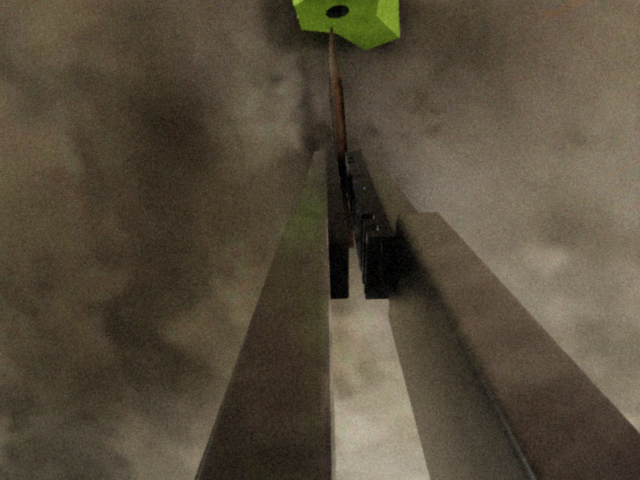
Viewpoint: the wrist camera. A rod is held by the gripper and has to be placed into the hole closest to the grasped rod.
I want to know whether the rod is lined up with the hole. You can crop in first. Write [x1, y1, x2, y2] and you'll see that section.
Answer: [250, 0, 420, 170]
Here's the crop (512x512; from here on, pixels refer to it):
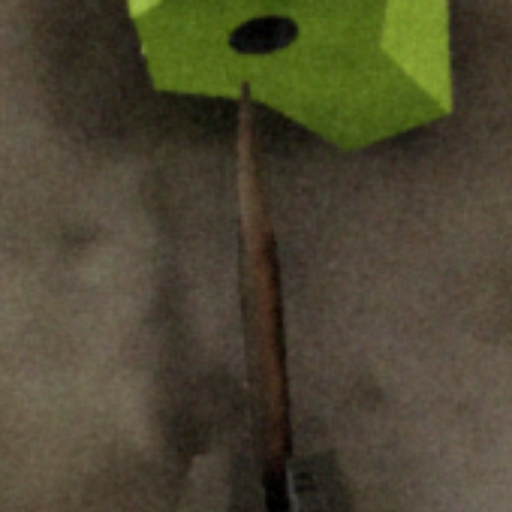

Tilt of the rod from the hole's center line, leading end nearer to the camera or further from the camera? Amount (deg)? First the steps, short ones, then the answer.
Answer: If it were straight, the rod would be seen about 66° from end-on
It's seen about 66° from end-on
Its back end leans 66 - 66 = 0°
Final answer: 0°

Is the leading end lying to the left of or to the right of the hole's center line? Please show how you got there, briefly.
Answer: Leading end at [244, 83], hole at [263, 36]
Gap along the axis ≈ 2.8 mm
Pushed straight in, it lands at [241, 50]
Its miss has a component of 22.9 px to the left
Scale that way ≈ 10.75 px/mm
Offset = 22.9 / 10.75 = 2.1 mm
Final answer: Left

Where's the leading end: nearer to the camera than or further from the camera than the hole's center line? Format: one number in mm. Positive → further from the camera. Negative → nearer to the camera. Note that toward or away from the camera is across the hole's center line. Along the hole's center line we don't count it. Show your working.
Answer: Leading end at [244, 83], hole at [263, 36]
Gap along the axis ≈ 2.8 mm
Pushed straight in, it lands at [241, 50]
Its miss has a component of 11.0 px further from the camera
Scale that way ≈ 5.73 px/mm
Offset = 11.0 / 5.73 = 1.9 mm
Final answer: 1.9

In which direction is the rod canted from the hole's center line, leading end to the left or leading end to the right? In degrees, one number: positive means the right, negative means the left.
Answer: 1

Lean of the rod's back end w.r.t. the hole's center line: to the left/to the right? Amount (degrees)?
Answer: Left, 1°
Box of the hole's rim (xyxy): [233, 18, 293, 52]
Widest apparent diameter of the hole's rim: 61 px
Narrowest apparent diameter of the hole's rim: 33 px
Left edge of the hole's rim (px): [232, 41]
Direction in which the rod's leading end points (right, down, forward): [-0.09, -0.98, -0.20]
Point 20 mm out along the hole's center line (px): [281, 269]
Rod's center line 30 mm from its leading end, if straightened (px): [271, 411]
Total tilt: 1°
